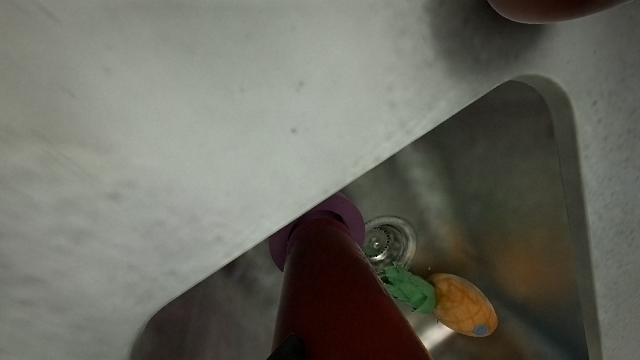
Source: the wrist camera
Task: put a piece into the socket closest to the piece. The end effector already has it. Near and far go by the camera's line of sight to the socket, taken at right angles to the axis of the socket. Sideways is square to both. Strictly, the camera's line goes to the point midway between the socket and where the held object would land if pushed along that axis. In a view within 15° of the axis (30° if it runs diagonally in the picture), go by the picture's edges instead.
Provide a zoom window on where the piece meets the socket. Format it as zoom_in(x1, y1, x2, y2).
zoom_in(250, 130, 480, 360)
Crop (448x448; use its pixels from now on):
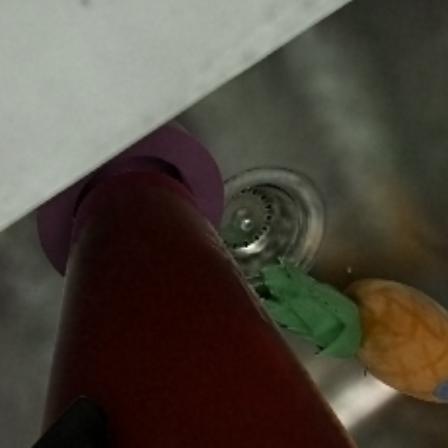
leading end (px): [137, 225]
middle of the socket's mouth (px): [135, 213]
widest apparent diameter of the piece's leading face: 125 px
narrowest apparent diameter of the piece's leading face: 106 px
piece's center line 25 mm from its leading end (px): [143, 255]
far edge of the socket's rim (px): [156, 261]
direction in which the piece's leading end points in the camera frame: [-0.13, -0.28, 0.95]
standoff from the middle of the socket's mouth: 17.0 mm
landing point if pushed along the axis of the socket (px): [130, 210]
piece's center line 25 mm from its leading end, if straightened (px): [148, 253]
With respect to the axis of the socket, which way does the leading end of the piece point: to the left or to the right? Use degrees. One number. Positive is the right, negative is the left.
6
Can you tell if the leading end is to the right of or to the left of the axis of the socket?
left
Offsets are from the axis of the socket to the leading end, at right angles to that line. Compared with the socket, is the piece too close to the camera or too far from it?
Too close
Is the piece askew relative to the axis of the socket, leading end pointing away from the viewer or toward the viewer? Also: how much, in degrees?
1° toward
